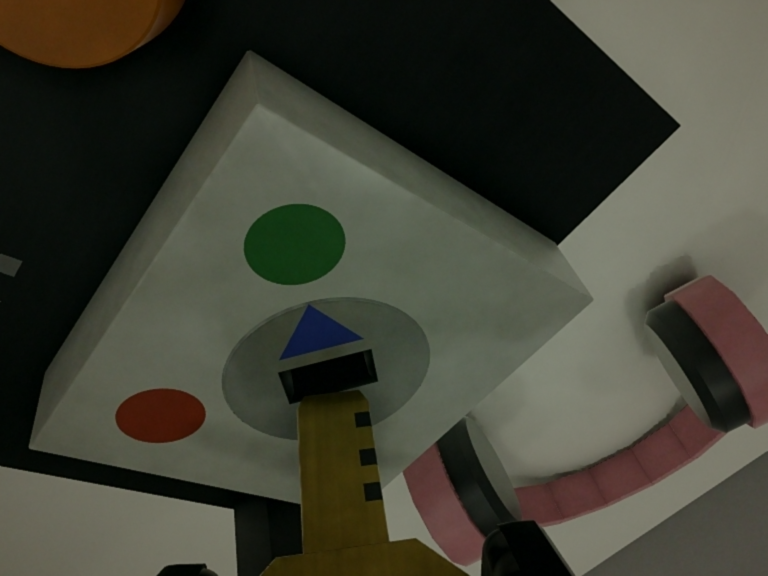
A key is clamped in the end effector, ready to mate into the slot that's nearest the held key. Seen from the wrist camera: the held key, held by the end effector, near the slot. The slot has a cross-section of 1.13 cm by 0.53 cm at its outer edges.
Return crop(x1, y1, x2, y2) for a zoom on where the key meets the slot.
crop(200, 296, 480, 576)
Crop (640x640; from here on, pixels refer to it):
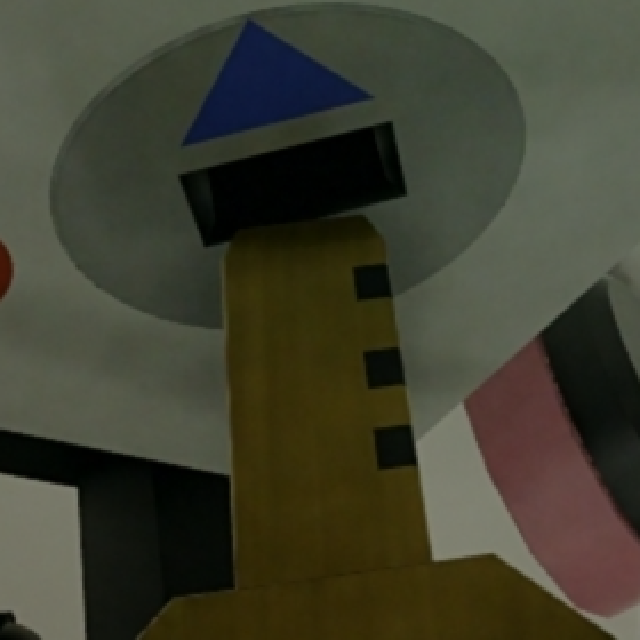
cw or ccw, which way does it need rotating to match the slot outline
ccw
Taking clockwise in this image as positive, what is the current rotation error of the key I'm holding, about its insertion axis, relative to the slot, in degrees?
+6.2°
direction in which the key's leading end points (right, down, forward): [-0.14, -0.65, 0.75]
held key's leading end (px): x=301, y=229
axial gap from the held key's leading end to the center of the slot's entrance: 1.4 mm
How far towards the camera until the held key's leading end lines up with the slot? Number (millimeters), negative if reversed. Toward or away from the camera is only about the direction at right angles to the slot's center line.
2.6
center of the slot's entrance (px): x=296, y=185
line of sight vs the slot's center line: 49.6°
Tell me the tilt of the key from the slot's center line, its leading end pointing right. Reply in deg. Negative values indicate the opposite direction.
4.8
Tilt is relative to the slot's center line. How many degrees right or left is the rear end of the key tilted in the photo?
4.8° left.
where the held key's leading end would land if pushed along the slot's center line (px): x=298, y=212
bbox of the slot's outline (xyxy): [190, 129, 396, 239]
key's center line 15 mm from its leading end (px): x=322, y=439
